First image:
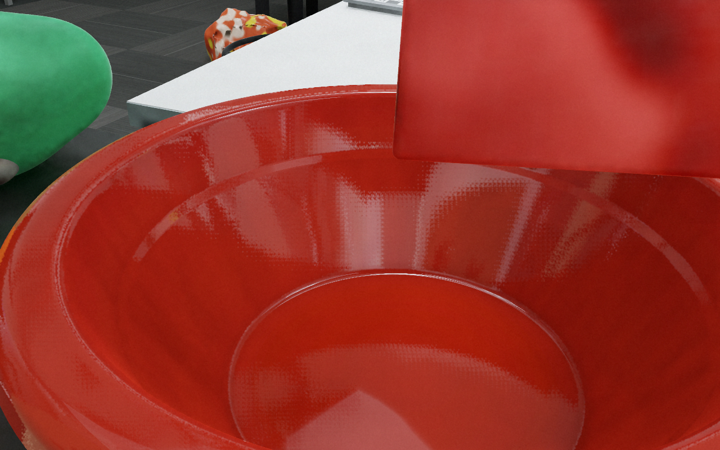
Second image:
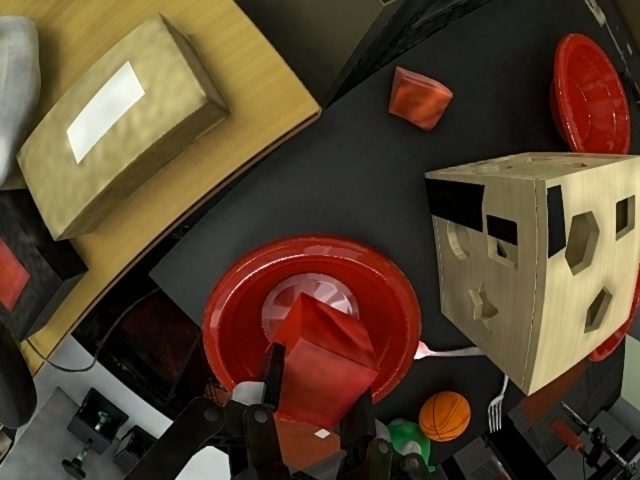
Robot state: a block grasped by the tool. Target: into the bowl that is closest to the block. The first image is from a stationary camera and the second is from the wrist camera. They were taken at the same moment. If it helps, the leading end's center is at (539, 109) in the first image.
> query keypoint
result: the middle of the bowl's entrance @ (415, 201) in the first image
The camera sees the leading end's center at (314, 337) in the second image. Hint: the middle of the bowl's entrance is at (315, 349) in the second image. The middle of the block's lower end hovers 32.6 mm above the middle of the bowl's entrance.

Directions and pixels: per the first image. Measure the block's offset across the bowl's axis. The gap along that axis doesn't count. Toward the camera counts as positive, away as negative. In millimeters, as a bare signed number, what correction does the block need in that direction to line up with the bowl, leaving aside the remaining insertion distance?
-23.9
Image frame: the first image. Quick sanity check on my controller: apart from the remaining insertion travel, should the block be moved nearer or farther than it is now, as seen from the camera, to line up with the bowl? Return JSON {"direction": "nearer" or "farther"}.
{"direction": "farther"}
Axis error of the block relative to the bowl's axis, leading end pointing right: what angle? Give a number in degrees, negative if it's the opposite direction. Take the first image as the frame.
1
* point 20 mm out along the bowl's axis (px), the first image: (421, 118)
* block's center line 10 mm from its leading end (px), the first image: (549, 48)
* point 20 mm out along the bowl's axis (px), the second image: (318, 364)
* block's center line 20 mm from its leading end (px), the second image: (318, 355)
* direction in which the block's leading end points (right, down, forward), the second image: [-0.12, -0.22, 0.97]
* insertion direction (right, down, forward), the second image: [-0.10, -0.22, 0.97]
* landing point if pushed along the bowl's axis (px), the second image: (310, 313)
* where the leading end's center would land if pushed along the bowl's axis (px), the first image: (511, 272)
